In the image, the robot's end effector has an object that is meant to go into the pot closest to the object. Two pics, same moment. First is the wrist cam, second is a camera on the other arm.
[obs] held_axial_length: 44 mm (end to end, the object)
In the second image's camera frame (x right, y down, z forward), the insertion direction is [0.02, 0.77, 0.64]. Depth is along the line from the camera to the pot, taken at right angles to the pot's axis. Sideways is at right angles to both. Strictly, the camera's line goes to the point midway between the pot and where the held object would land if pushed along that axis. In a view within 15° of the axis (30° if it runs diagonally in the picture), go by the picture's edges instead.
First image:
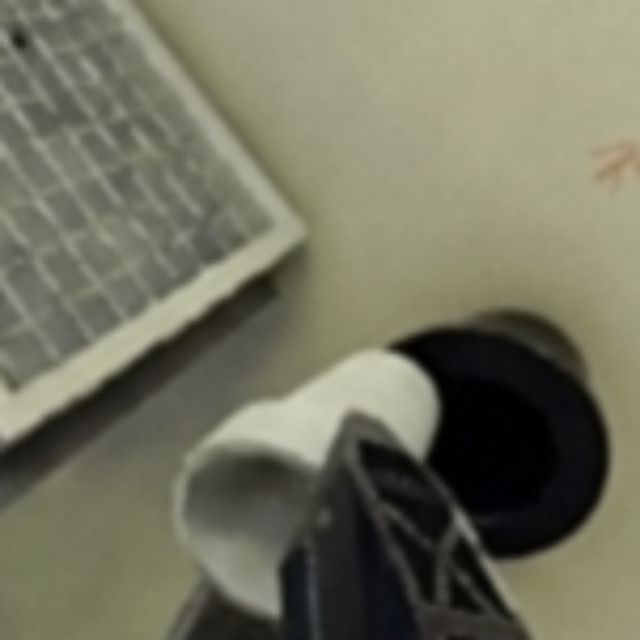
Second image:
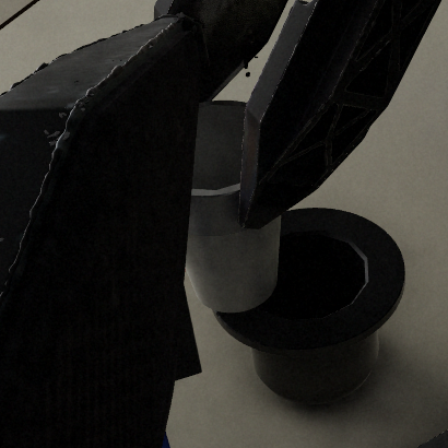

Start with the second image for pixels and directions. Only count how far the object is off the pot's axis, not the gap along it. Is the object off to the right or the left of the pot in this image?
The left
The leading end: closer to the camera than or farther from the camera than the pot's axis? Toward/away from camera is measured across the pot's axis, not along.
closer
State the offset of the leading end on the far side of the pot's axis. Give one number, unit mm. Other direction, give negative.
-6.3
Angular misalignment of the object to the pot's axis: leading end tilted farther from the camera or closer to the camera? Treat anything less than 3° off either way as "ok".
ok
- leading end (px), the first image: (384, 401)
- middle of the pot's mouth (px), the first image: (472, 452)
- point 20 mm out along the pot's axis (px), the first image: (440, 510)
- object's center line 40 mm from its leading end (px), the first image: (284, 525)
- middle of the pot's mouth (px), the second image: (306, 273)
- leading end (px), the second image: (236, 282)
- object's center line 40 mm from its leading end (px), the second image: (216, 159)
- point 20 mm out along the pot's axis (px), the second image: (299, 215)
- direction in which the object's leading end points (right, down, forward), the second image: [0.00, 0.76, 0.65]
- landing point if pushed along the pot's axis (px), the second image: (239, 302)
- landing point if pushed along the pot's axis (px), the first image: (397, 384)
